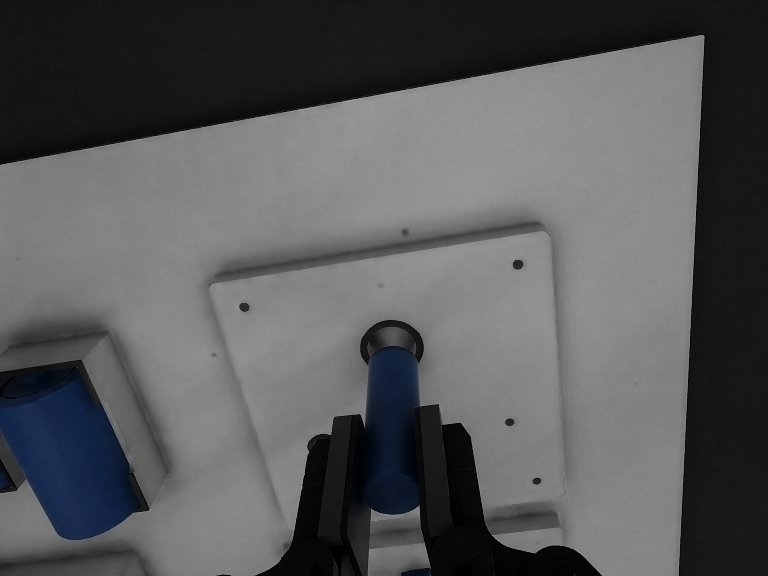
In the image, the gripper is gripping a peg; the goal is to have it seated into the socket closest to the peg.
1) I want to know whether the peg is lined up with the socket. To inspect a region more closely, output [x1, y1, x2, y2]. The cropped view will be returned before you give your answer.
[280, 250, 520, 490]
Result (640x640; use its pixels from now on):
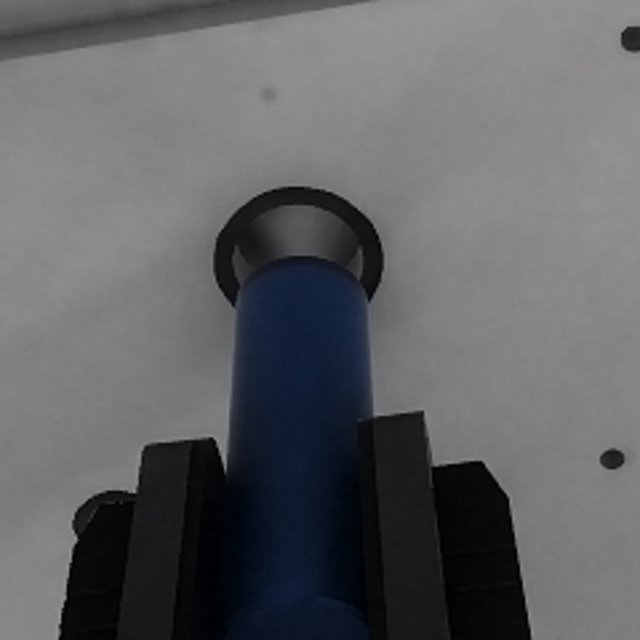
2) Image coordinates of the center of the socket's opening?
(298, 262)
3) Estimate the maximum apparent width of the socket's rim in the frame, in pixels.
131
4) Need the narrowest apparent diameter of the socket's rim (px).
113
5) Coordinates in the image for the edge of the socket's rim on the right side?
(364, 262)
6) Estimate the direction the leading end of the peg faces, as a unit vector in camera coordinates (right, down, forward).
[0.02, -0.54, 0.84]
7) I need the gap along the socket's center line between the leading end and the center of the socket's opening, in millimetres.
10.9
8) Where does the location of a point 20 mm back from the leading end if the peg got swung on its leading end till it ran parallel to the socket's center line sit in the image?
(301, 402)
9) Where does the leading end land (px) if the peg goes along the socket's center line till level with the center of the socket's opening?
(302, 259)
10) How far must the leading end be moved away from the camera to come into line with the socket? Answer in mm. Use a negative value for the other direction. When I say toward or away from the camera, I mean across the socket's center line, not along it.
+0.5
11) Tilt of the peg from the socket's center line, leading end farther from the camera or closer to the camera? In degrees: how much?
9 degrees closer
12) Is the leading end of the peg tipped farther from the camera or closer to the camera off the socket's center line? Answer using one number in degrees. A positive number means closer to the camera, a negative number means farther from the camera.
+9
